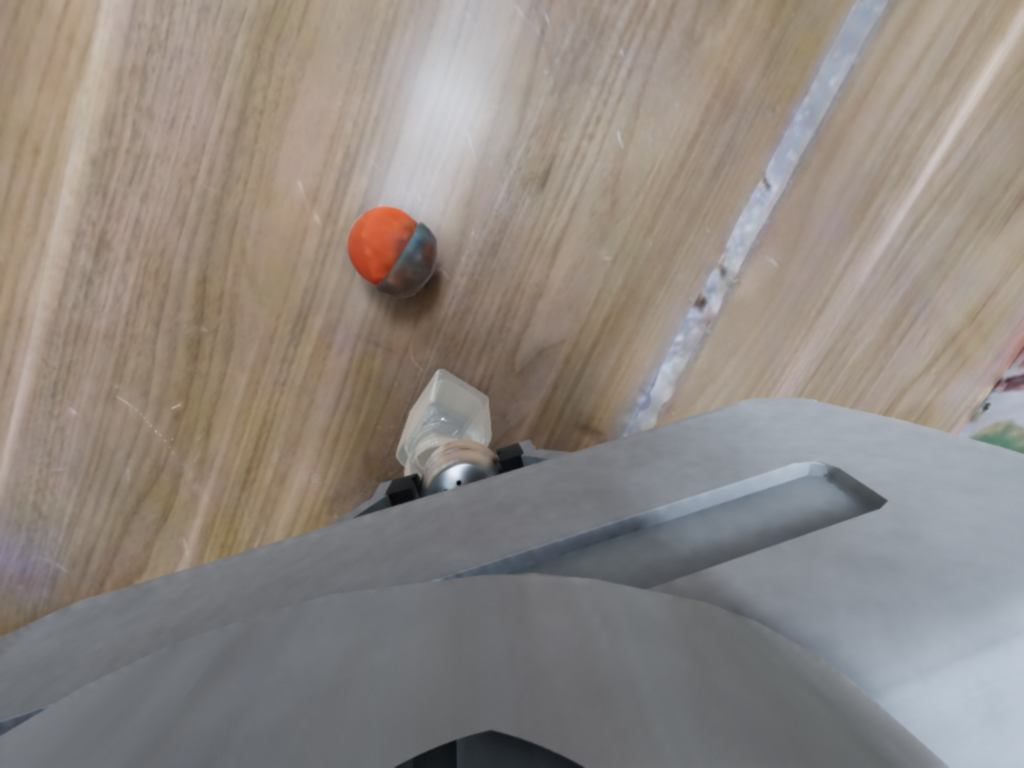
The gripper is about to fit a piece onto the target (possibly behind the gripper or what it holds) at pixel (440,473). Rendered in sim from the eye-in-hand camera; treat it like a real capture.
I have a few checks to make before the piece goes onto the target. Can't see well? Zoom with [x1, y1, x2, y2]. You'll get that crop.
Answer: [360, 390, 530, 560]
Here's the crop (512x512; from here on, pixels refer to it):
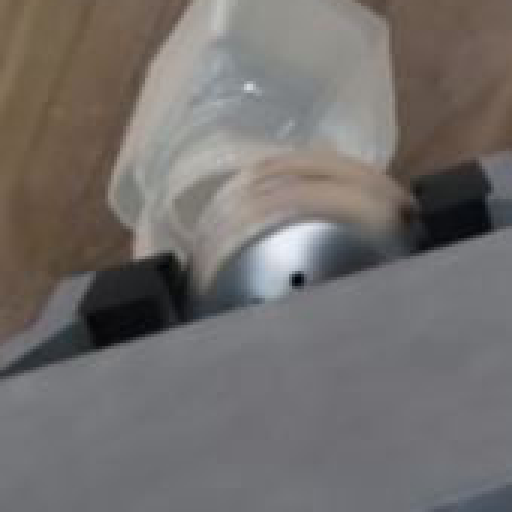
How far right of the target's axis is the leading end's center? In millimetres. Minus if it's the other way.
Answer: 9.3
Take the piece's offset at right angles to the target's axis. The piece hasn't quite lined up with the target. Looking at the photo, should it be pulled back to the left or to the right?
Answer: It should be pulled back to the left.
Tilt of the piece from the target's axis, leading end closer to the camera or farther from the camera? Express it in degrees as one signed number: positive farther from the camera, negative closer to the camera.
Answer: 7
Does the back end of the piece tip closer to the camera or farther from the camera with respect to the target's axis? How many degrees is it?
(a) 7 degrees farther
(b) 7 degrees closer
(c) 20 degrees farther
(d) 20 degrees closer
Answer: b
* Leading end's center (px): x=310, y=264
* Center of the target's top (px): x=243, y=251
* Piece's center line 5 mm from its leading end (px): x=310, y=279
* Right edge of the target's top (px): x=351, y=254
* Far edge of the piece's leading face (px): x=301, y=377
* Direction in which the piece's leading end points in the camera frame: [-0.14, -0.12, 0.98]
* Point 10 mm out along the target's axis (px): x=238, y=288
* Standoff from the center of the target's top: 5.0 mm
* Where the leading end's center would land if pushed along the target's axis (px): x=310, y=247
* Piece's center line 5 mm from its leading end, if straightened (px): x=309, y=283
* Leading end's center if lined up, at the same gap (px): x=241, y=269
